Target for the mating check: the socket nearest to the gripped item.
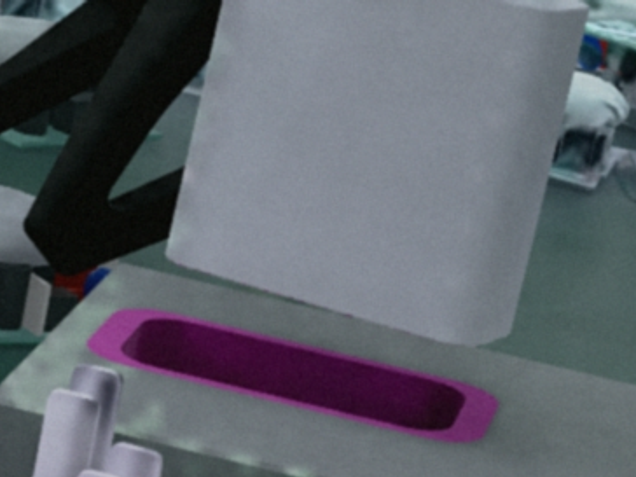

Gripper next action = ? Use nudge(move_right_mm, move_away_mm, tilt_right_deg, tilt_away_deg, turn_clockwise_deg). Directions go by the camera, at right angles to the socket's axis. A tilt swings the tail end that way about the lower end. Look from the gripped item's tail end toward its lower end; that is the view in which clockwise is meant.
nudge(-4.0, 0.9, -2, -5, -11)
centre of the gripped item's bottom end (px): (337, 295)
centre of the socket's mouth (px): (294, 373)
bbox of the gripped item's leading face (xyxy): [151, 243, 520, 351]
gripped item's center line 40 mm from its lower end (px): (398, 37)
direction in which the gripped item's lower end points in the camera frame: [-0.22, 0.95, 0.21]
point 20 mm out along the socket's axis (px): (320, 248)
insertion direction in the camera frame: [-0.19, 0.94, 0.29]
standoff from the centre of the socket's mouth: 13.6 mm
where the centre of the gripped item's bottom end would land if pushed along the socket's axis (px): (320, 380)
